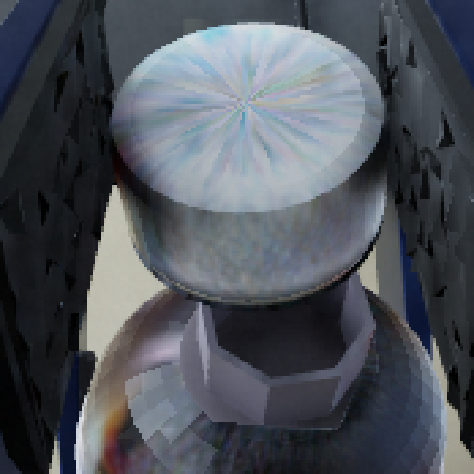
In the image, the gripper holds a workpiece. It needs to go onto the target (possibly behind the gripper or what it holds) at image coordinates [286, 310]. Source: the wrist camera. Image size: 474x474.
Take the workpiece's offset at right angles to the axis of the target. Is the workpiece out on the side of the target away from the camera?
No
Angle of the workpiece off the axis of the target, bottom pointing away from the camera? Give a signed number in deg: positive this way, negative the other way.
-1
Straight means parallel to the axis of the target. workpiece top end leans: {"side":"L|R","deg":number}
{"side":"L","deg":7}
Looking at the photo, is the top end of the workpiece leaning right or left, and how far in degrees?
Left, 7°
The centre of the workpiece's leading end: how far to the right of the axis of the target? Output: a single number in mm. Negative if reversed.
-6
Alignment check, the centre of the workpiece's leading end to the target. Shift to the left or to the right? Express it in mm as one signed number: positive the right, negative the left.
6
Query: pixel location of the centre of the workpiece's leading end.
(254, 206)
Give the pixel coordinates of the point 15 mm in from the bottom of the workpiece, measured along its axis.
(246, 123)
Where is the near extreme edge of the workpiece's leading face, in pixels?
(236, 311)
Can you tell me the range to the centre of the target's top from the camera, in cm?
13.6 cm
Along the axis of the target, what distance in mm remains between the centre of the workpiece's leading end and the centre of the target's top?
27 mm
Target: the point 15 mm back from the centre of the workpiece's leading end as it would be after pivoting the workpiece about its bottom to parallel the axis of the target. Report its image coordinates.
(263, 127)
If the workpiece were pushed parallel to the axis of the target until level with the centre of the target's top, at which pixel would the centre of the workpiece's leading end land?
(242, 312)
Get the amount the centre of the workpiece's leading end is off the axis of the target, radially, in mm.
6 mm
